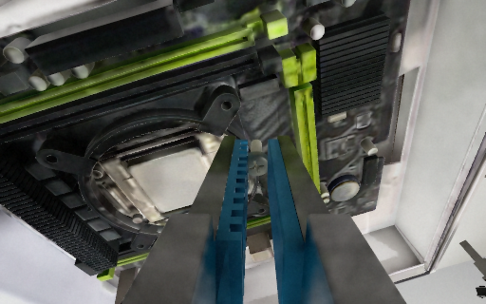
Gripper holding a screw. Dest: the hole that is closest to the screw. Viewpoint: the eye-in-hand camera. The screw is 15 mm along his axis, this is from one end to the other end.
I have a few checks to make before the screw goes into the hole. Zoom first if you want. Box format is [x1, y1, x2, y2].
[200, 80, 310, 190]
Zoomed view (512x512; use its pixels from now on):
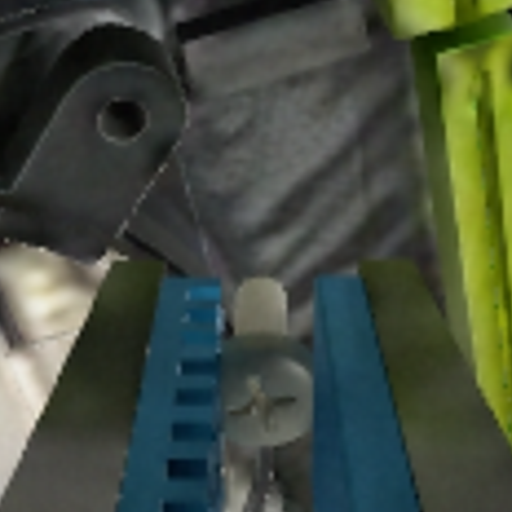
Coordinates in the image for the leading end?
(260, 296)
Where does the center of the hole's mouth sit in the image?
(123, 120)
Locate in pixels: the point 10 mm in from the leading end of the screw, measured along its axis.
(261, 364)
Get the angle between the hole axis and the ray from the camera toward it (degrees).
32
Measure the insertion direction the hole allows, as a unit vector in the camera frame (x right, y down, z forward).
[-0.17, -0.64, 0.75]
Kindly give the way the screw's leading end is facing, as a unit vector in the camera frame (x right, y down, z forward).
[0.04, -0.51, 0.86]
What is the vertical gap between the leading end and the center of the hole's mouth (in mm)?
24.2
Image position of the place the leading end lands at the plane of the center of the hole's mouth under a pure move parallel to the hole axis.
(206, 133)
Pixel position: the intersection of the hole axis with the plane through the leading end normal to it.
(163, 284)
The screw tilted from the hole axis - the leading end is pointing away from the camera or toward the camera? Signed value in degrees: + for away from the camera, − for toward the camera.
+13
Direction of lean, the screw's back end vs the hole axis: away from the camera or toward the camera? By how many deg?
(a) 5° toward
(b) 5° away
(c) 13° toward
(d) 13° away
c
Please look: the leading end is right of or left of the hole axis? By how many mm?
7.0 mm right
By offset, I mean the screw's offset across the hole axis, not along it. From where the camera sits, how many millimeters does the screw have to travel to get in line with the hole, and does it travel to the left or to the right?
7.0 mm, to the left
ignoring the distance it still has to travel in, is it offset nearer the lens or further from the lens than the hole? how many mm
further from the lens, 3.9 mm
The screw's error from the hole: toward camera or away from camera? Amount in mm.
Away from camera, 3.9 mm.
